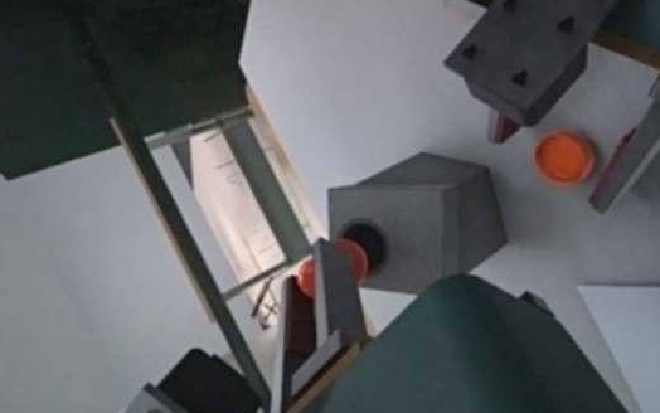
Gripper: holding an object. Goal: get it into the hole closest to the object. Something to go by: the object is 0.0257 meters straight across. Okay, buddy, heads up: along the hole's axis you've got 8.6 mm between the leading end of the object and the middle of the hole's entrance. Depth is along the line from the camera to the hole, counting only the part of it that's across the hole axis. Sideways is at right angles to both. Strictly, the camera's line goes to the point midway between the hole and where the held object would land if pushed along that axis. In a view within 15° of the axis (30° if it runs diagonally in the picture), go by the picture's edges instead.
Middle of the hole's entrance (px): (362, 247)
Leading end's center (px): (349, 261)
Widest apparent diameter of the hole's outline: 50 px
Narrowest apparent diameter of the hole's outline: 43 px
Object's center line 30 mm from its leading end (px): (317, 277)
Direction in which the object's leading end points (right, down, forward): [0.44, -0.06, 0.90]
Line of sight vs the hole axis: 29.6°
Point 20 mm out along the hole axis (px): (344, 256)
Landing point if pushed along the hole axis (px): (356, 257)

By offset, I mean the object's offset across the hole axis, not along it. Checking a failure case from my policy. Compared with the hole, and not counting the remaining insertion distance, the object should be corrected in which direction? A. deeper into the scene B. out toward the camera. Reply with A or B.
B

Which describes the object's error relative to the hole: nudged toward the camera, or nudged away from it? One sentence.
It's nudged away from the camera.

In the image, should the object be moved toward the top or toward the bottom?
Top

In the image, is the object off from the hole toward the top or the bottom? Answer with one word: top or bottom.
bottom
